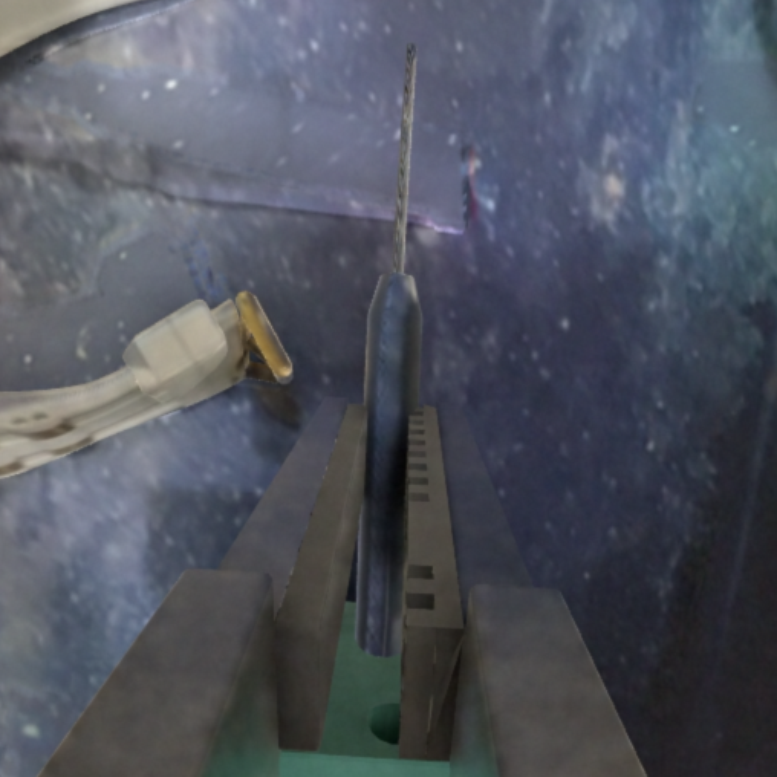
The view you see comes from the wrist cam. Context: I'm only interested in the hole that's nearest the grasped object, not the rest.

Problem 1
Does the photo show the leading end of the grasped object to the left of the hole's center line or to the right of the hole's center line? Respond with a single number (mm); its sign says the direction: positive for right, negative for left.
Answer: -2.8

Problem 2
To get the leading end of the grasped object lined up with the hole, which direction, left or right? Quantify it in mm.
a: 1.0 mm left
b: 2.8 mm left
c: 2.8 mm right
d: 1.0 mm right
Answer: c

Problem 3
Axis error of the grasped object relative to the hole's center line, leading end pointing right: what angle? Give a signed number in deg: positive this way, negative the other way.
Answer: 0.8

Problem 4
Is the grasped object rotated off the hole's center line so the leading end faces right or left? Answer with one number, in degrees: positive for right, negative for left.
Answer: 0.8

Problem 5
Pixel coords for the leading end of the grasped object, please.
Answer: (382,645)

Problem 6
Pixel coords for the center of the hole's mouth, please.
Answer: (396,722)

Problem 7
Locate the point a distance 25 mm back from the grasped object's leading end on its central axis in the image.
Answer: (389,480)

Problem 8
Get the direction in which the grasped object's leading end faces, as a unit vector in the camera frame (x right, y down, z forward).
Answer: [-0.04, 0.99, 0.11]

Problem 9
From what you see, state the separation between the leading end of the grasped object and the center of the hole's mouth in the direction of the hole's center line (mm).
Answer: 12.0

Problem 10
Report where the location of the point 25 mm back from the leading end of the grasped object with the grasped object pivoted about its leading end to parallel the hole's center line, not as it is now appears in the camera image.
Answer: (392,480)

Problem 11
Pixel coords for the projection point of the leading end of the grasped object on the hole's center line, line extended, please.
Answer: (401,646)

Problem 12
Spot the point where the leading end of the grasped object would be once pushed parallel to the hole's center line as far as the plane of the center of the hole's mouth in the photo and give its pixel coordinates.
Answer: (378,721)

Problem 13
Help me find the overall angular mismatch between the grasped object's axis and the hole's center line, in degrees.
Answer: 1.0
